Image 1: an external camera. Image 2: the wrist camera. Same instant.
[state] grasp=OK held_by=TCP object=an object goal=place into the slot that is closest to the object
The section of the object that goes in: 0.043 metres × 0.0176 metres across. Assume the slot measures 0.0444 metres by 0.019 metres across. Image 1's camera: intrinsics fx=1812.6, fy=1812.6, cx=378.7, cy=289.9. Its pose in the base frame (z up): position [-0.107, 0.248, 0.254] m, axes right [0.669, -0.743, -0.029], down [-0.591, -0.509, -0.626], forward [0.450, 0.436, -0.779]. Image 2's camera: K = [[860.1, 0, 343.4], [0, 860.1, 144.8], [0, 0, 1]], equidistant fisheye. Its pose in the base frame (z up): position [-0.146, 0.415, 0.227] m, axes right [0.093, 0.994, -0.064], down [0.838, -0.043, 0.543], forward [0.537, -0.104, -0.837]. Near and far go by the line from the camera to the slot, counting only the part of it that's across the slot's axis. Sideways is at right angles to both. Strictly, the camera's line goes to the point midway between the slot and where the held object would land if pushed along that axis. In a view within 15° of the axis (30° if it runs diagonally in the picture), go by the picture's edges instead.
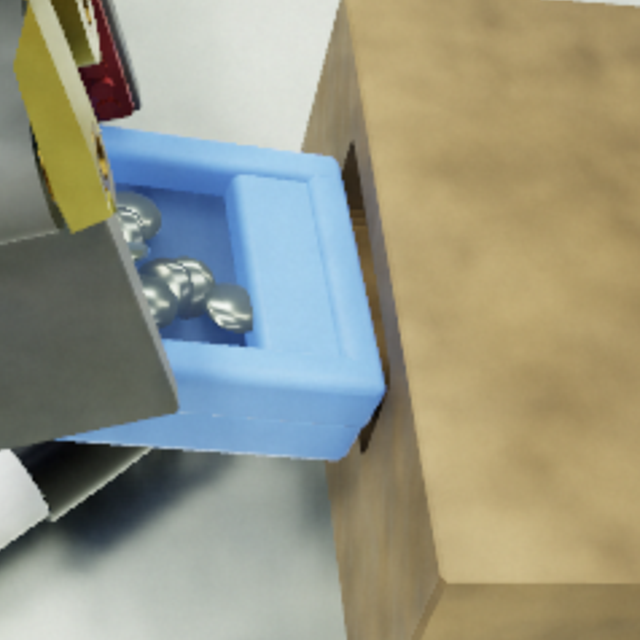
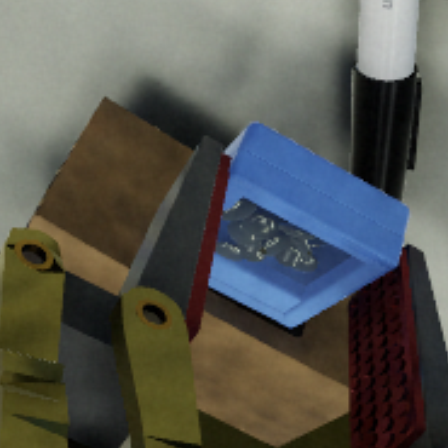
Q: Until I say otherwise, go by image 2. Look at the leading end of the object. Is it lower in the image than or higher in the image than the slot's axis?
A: Higher

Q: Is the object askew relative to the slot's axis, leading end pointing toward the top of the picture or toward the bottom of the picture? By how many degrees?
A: 1° up

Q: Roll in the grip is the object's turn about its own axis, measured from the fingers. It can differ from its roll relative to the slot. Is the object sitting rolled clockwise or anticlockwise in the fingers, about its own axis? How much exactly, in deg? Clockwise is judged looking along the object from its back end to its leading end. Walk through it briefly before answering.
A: Across its leading end, its midline runs from (161, 232) to (300, 304)
Square in the fingers, that would run from (161, 233) to (300, 303)
So it's rolled about 1° clockwise
Answer: 1° clockwise

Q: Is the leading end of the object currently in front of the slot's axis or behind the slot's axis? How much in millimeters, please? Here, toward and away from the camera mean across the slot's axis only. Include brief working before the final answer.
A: Image 2: leading end at (232, 269), slot at (241, 275)
Image 1: leading end at (344, 306), slot at (357, 293)
Let g be the gap along the axis, d the offset away from image 2's camera, and s the offset downward in image 2
s ≈ -2.8 mm
In image 2 it looks -0.8 mm out along the axis: 0.61 g + 0.79 d + 0.01 s = -0.8
In image 1 it looks 1.7 mm out along the axis: 0.97 g + 0.22 d + 0.06 s = 1.7
Solving: g = 2.6 mm, d = -3.0 mm
Answer: 3.0 mm in front

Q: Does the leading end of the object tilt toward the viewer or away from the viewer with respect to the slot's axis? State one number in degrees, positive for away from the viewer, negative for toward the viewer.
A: 8
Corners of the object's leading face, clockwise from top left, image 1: (340, 154), (391, 392), (347, 467), (304, 232)
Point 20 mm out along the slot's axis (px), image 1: (216, 287)
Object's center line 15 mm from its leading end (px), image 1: (241, 295)
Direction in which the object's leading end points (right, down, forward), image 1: [0.93, 0.10, 0.36]
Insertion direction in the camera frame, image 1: [0.97, 0.04, 0.24]
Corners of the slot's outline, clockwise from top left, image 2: (182, 208), (316, 286), (300, 340), (159, 262)
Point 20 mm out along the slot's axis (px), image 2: (277, 243)
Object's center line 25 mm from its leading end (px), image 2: (271, 237)
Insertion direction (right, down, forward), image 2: [-0.55, 0.51, 0.66]
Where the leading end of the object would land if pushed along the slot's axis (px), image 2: (227, 273)
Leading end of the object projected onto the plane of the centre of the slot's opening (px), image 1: (363, 306)

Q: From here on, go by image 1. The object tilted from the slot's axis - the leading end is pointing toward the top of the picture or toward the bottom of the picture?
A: Down

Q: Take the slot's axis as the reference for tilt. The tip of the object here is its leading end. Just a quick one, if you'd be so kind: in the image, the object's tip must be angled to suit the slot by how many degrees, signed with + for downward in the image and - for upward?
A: -4°
